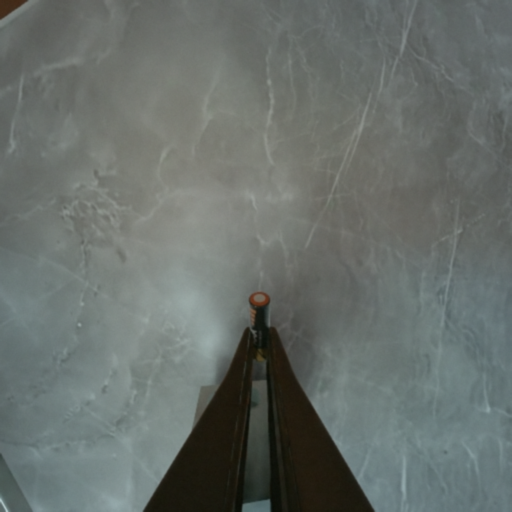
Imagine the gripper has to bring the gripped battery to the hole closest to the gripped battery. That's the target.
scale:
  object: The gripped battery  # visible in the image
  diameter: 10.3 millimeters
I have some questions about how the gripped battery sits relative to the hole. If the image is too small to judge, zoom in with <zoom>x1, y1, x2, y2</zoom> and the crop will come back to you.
<zoom>180, 320, 330, 470</zoom>
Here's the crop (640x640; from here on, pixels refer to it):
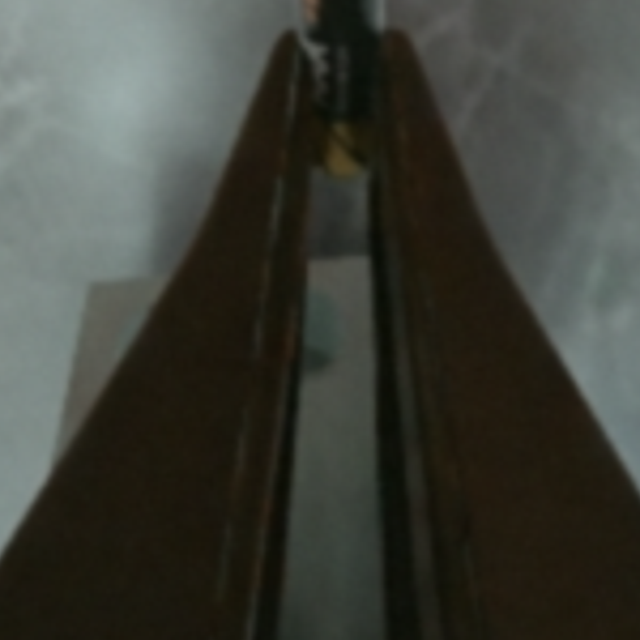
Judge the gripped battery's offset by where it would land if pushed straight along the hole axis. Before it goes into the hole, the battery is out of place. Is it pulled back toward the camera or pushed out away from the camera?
Pushed out
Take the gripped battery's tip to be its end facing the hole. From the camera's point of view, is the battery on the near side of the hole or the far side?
The far side.
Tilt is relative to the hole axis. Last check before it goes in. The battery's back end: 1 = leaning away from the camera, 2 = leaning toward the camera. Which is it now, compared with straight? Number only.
2
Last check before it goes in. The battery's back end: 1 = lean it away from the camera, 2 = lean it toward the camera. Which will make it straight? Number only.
1
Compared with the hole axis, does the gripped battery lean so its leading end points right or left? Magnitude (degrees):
1° right
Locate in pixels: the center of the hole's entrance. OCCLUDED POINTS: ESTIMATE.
(305, 328)
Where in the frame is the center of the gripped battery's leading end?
(340, 149)
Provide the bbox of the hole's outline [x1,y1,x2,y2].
[267, 287, 343, 373]
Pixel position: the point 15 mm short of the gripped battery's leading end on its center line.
(340, 79)
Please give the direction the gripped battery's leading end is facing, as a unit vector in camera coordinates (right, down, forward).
[0.01, 0.88, 0.47]
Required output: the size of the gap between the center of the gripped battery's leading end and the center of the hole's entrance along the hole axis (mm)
27.0
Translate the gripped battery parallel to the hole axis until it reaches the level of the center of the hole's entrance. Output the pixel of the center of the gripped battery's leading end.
(336, 288)
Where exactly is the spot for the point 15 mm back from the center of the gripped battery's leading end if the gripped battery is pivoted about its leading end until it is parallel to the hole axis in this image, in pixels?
(342, 61)
